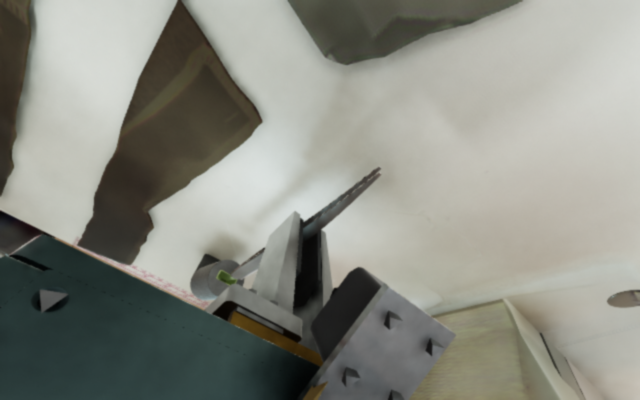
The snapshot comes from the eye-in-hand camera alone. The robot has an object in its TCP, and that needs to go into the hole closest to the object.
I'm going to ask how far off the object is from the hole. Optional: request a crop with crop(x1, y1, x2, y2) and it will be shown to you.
crop(190, 240, 290, 340)
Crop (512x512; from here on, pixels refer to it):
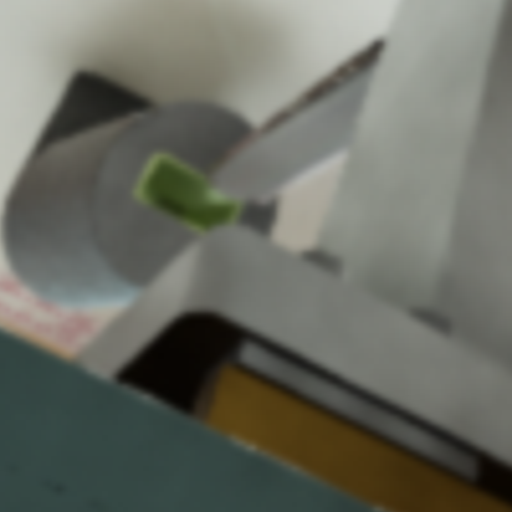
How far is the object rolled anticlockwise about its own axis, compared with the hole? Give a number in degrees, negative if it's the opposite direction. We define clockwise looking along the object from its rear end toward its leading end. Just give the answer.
-1
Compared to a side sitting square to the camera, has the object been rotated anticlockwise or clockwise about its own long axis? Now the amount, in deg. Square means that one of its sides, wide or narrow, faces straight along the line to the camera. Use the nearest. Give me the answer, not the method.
30 degrees anticlockwise
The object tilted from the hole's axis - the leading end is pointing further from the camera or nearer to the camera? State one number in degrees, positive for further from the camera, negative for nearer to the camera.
-5
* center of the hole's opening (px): (190, 197)
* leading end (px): (222, 194)
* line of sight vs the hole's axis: 22 degrees
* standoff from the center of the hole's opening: 12.7 mm
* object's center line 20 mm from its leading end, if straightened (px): (281, 181)
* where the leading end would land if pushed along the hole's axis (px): (189, 201)
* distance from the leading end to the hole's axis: 0.6 mm
